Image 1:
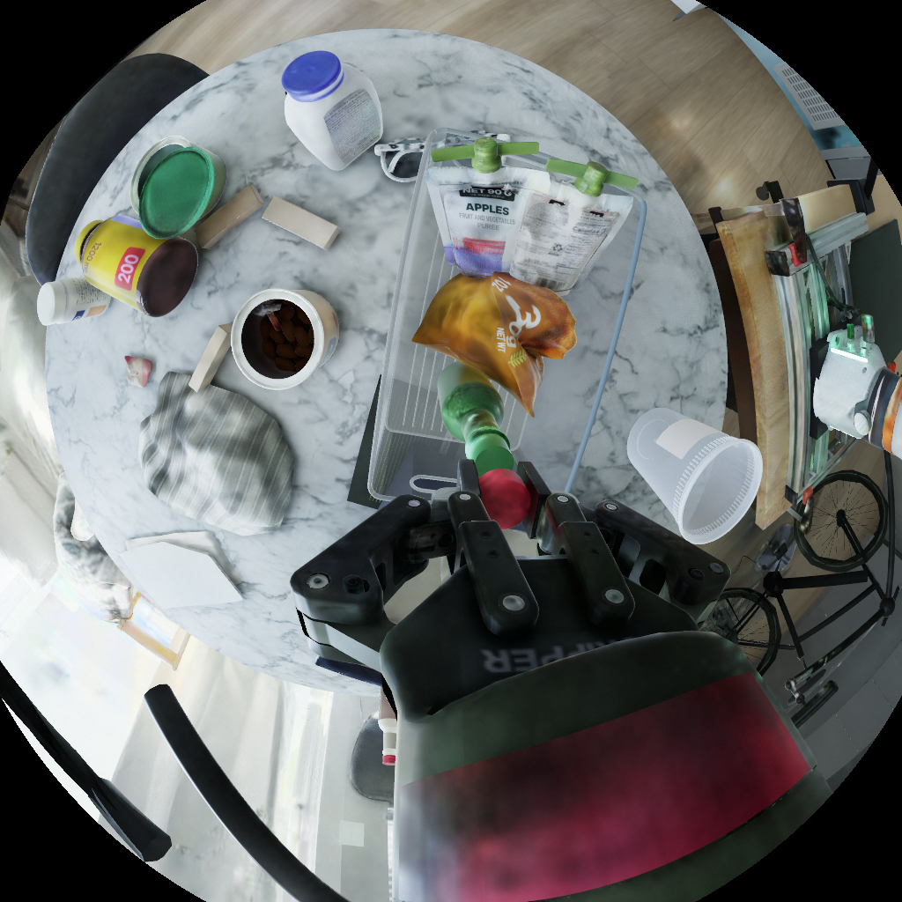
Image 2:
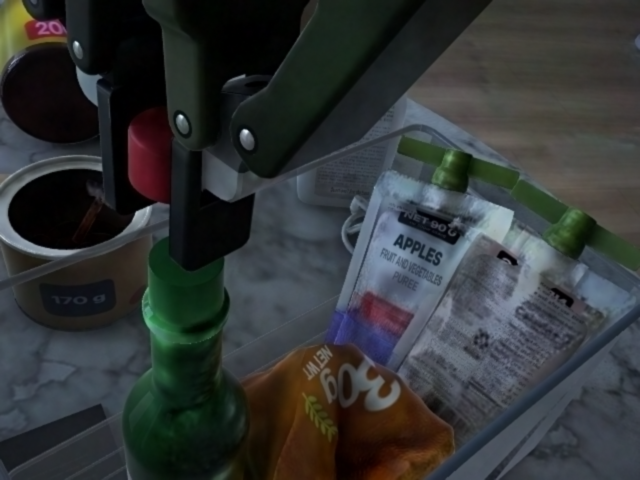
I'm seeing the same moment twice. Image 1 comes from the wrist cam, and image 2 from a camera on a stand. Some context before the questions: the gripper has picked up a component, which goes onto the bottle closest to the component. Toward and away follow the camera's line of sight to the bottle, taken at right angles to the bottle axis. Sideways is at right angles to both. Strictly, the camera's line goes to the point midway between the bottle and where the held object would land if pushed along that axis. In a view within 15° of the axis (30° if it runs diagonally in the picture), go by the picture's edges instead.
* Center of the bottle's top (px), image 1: [494, 464]
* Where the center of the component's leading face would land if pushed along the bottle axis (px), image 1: [488, 465]
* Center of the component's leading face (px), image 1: [498, 492]
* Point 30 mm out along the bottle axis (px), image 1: [506, 494]
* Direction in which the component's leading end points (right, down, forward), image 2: [-0.19, 0.75, 0.63]
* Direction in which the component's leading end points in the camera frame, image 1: [-0.07, -0.34, 0.94]
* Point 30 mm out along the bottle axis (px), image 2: [186, 174]
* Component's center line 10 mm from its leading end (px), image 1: [502, 503]
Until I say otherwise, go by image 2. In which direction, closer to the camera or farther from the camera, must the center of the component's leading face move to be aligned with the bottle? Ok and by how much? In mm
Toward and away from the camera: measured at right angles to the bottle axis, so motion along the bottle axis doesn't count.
2.1 mm closer
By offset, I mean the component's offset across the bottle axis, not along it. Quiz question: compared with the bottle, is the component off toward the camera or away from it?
Away from it
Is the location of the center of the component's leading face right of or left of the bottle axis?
Left
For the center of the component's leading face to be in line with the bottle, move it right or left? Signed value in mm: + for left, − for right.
-2.2
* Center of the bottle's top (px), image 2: [186, 258]
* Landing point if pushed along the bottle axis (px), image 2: [178, 253]
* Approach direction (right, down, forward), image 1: [-0.07, -0.41, 0.91]
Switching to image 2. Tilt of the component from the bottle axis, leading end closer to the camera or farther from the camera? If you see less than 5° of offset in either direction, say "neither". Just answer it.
neither
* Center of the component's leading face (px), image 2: [178, 177]
